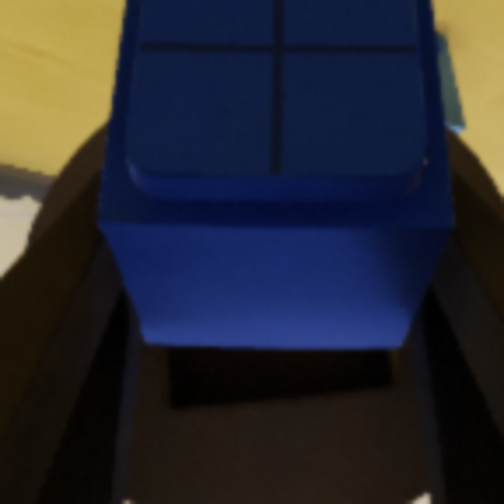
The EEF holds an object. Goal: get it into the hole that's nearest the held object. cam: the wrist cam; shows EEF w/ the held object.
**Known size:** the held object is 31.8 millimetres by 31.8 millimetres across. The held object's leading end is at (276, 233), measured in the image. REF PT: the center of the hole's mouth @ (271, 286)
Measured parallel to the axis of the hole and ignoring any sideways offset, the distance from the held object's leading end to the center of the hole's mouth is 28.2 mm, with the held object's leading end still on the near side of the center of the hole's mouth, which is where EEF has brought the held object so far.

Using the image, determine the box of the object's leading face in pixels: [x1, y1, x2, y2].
[144, 126, 402, 348]

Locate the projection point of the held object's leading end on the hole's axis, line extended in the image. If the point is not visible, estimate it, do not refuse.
(266, 233)

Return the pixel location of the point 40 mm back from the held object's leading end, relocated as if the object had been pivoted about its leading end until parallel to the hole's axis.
(268, 102)

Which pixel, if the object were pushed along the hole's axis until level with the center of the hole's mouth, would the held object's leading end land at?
(279, 286)

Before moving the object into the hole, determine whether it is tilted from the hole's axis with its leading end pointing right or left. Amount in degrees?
left, 1 deg

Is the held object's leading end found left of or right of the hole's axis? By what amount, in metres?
right, 0.0012 m

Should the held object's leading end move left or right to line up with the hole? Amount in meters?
left, 0.0012 m

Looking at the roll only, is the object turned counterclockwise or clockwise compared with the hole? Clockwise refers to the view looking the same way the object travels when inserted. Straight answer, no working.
clockwise

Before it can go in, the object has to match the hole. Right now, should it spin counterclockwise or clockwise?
counterclockwise

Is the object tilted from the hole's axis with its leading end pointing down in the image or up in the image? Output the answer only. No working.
down
